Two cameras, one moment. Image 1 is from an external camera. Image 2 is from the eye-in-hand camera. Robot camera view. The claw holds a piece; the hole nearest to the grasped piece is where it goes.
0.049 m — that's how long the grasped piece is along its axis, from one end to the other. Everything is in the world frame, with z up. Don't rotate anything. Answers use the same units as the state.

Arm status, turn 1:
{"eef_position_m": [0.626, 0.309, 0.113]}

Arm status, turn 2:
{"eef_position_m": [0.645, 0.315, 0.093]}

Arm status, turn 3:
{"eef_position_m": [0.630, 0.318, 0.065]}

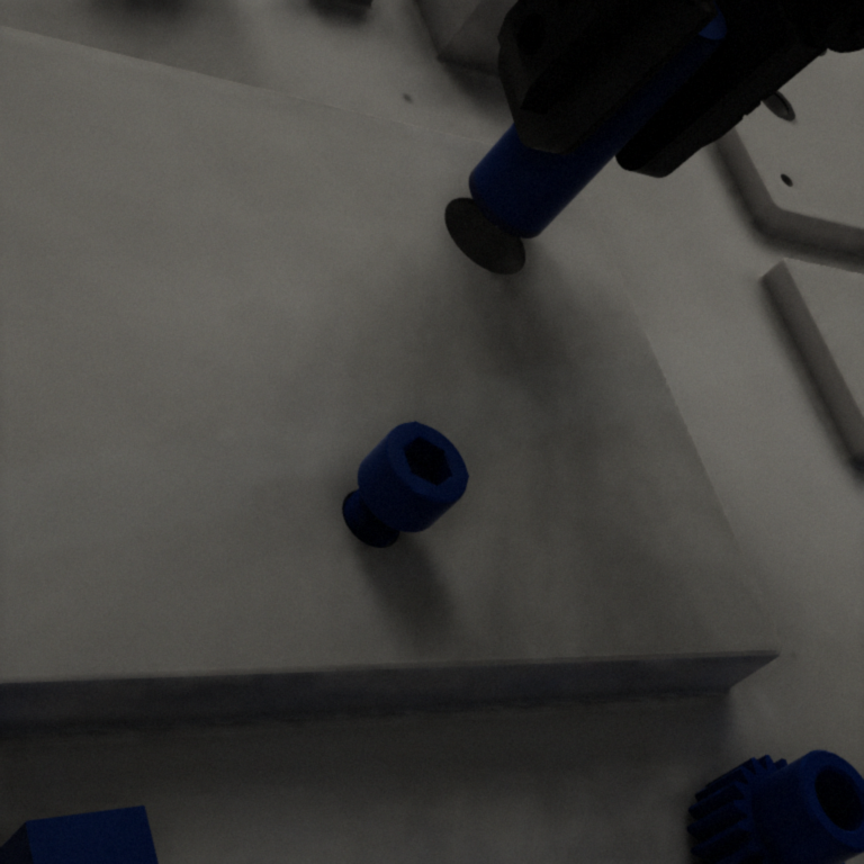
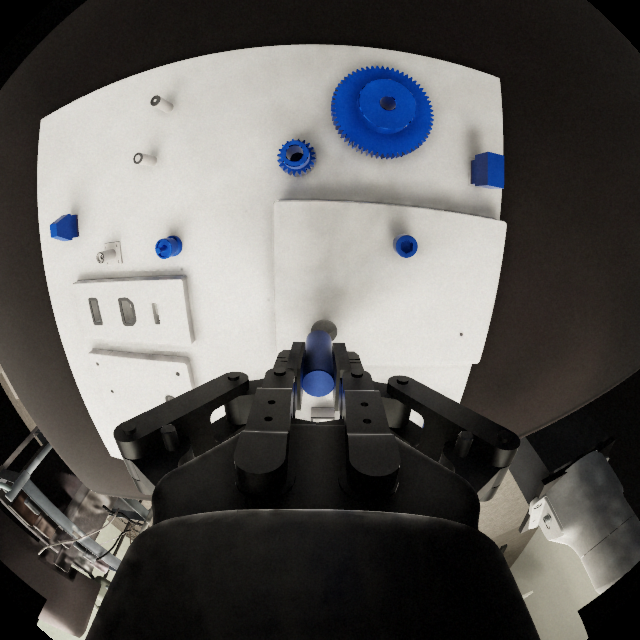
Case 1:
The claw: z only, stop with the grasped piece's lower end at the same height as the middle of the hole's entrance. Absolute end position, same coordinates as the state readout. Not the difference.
[0.630, 0.318, 0.061]
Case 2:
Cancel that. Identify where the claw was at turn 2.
[0.645, 0.315, 0.093]
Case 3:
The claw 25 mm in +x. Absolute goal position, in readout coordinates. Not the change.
[0.655, 0.318, 0.065]
